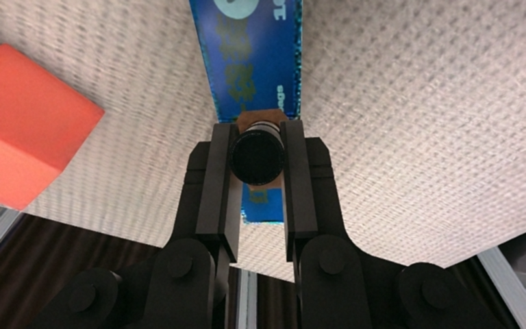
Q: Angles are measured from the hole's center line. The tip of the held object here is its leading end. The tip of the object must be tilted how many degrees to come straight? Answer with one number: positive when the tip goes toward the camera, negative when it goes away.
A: +26°
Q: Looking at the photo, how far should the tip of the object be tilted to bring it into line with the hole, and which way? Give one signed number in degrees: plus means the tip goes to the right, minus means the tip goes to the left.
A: -3°
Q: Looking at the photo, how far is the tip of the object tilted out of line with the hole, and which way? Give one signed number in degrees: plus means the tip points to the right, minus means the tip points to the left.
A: 3°
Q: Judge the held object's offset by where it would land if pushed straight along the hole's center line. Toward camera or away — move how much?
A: 2.1 mm away from the camera.
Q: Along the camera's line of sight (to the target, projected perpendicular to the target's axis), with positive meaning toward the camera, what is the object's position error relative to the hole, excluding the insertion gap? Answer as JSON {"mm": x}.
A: {"mm": 2.1}
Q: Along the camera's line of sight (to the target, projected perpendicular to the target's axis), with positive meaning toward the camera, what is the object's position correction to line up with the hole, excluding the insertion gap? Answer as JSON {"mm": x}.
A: {"mm": -2.1}
